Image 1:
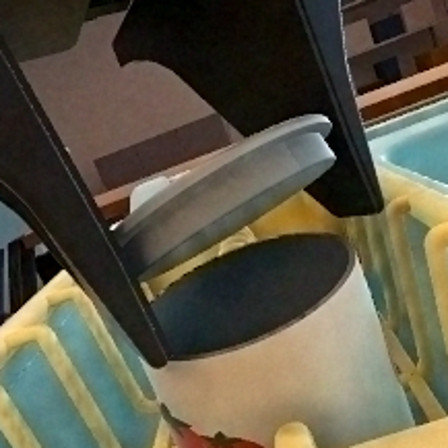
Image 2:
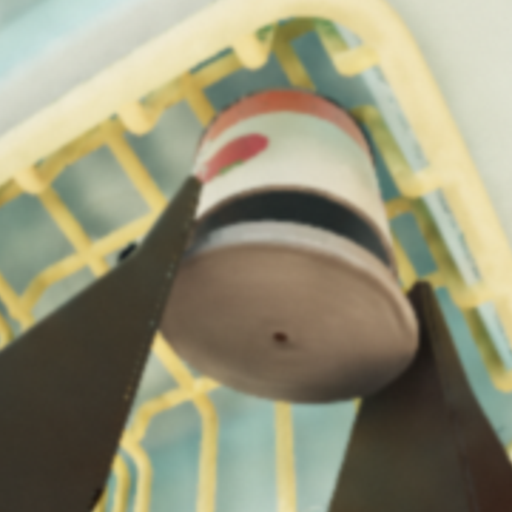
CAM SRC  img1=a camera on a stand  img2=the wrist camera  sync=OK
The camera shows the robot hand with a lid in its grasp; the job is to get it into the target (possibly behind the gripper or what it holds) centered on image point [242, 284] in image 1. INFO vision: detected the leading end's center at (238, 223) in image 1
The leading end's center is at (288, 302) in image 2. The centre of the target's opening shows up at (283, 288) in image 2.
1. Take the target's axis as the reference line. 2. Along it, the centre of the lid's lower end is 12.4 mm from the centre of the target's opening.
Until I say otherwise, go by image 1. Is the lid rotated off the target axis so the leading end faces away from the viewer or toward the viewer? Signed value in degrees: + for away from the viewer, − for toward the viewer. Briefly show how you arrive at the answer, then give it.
If it were straight, the lid would be seen about 75° from end-on
It's seen about 95° from end-on
Its tail end leans 95 - 75 = 20° away from the viewer, so its leading end points toward the viewer
Answer: -20
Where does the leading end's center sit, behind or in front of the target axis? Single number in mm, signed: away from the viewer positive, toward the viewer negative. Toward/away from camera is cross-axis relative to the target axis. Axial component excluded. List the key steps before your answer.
Image 1: leading end at (238, 223), target at (242, 284)
Image 2: leading end at (288, 302), target at (283, 288)
Let g be the gap along the axis, d the offset away from image 1's camera, and s the offset to the right in image 1
s ≈ 3.4 mm
In image 1 it looks 10.1 mm out along the axis: 0.92 g + 0.39 d - 0.01 s = 10.1
In image 2 it looks 0.8 mm across the axis (right is positive): -0.81 d - 0.59 s = 0.8
Solving: g = 12.5 mm, d = -3.5 mm
Answer: -3.5
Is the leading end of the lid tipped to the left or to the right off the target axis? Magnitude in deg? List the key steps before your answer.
Leading end at (238, 223)
10 mm back along its center line: (209, 176)
If it were straight, that would be at (217, 171)
The difference has a component of 9.1 px to the left
At about 5.58 px/mm, that's 9.1 / 5.58 = 1.6 mm
Its tail end leans asin(1.6 / 10) = 9° that way, so its leading end points to the right
Answer: Right, 9°
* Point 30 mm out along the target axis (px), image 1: (183, 137)
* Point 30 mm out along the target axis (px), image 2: (285, 386)
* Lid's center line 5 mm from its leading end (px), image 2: (284, 324)
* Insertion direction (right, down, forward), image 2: [0.01, -0.51, 0.86]
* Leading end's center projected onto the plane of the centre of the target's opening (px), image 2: (287, 266)
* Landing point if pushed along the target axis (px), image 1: (261, 284)
